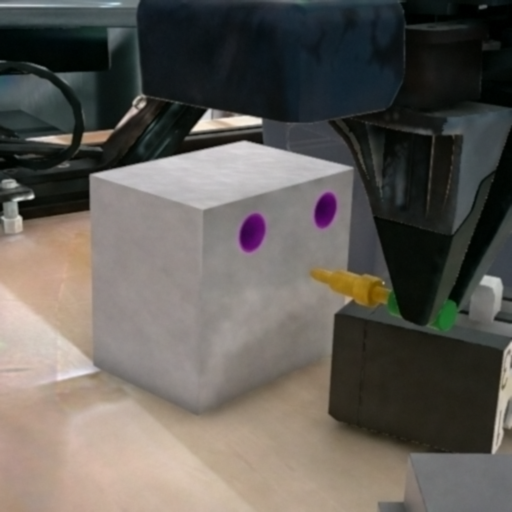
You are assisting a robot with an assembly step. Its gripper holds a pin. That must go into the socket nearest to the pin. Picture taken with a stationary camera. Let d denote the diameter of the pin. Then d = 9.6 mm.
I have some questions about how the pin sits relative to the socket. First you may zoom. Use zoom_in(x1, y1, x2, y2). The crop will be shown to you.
zoom_in(200, 130, 410, 340)
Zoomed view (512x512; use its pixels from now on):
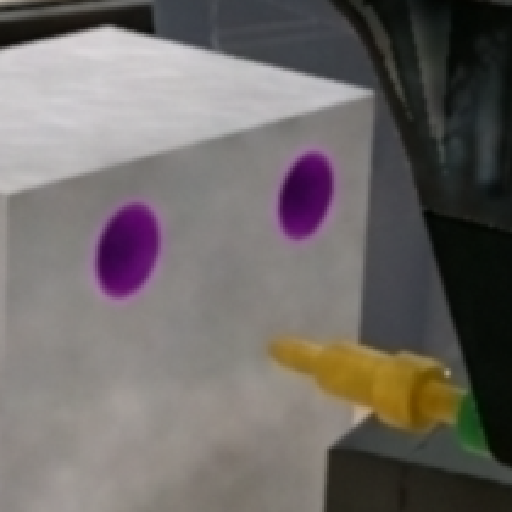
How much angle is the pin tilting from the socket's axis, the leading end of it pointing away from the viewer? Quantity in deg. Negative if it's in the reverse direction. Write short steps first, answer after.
Leading end at x=272, y=348
30 mm back along its center line: x=441, y=401
If it were straight, that would be at x=451, y=407
The difference has a component of 11.0 px toward the viewer
At about 4.09 px/mm, that's 11.0 / 4.09 = 2.7 mm
Its tail end leans asin(2.7 / 30) = 5° that way, so its leading end points away from the viewer
Final answer: +5
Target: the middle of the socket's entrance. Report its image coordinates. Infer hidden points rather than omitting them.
x=127, y=251
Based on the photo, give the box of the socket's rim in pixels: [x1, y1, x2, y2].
[98, 209, 156, 293]
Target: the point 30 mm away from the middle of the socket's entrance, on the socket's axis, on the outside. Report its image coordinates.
x=290, y=302
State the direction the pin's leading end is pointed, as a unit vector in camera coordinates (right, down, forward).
[-0.69, -0.22, 0.69]
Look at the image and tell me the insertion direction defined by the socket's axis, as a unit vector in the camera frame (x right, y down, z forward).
[-0.74, -0.25, 0.63]
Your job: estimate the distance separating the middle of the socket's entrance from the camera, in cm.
37.3 cm
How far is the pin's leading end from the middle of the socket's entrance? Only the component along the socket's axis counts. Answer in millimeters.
28.6 mm
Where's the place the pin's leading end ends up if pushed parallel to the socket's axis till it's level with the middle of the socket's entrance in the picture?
x=118, y=297
